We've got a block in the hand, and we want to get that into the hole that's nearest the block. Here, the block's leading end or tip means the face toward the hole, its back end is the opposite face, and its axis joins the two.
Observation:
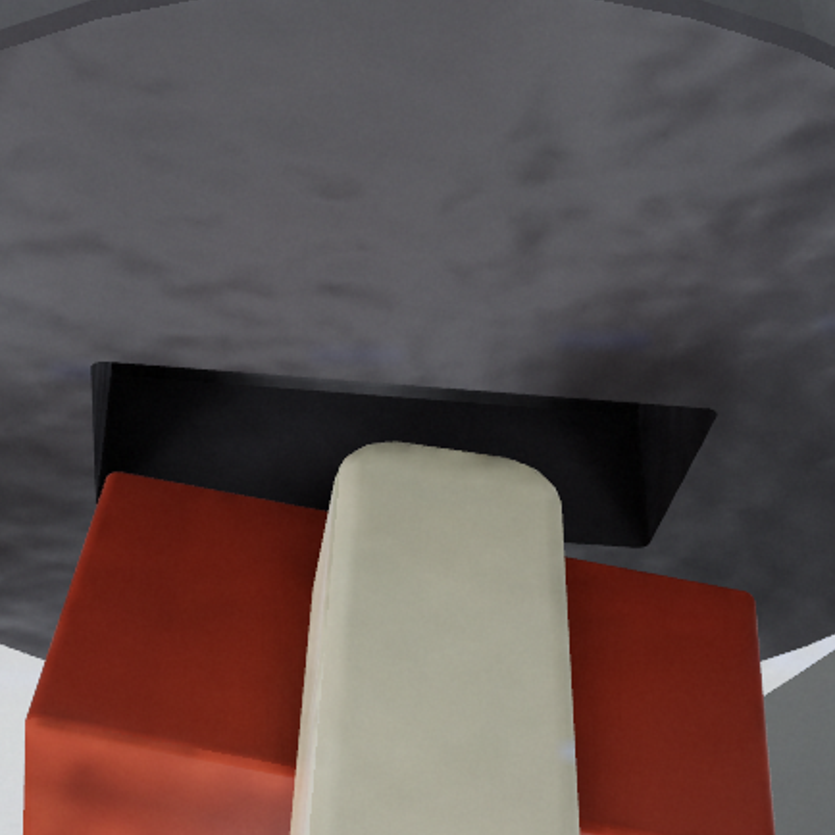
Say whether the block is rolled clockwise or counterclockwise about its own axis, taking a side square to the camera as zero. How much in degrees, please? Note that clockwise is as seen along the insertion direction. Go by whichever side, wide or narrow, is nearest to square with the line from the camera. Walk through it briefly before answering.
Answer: Across its leading end, its midline runs from (100, 570) to (717, 689)
Square to the camera, that would run from (100, 588) to (723, 673)
So it's rolled about 5° clockwise
Answer: Clockwise, 5°
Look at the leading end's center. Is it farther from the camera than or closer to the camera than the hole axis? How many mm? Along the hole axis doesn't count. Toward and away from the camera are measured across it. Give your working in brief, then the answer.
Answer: Leading end at (408, 630), hole at (391, 462)
Gap along the axis ≈ 19.5 mm
Pushed straight in, it lands at (408, 454)
Its miss has a component of 7.8 px closer to the camera
Scale that way ≈ 4.97 px/mm
Offset = 7.8 / 4.97 = 1.6 mm
Answer: Closer, 1.6 mm
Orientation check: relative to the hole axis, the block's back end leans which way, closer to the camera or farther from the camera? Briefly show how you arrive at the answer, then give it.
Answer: If it were straight, the block would be seen about 65° from end-on
It's seen about 48° from end-on
Its back end leans 65 - 48 = 17° closer to the camera, so its leading end points farther from the camera
Answer: Closer
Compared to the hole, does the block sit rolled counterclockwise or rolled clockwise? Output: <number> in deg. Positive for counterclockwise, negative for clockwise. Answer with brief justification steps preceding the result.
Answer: Across its leading end, its midline runs from (100, 570) to (717, 689)
Matched to the hole, that would run from (100, 572) to (718, 687)
So it's rolled about 1° clockwise
Answer: -1
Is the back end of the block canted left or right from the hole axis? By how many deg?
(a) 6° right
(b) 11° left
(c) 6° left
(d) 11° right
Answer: c
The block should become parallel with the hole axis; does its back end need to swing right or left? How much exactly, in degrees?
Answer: Right, 6°
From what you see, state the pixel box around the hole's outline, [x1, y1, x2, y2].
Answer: [91, 360, 722, 548]
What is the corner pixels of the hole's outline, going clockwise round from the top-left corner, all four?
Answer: (91, 360), (722, 409), (646, 548), (94, 509)
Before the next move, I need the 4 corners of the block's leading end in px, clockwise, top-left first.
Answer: (108, 465), (760, 590), (678, 778), (93, 665)
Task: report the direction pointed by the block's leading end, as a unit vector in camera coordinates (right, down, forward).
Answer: [0.13, -0.62, 0.78]
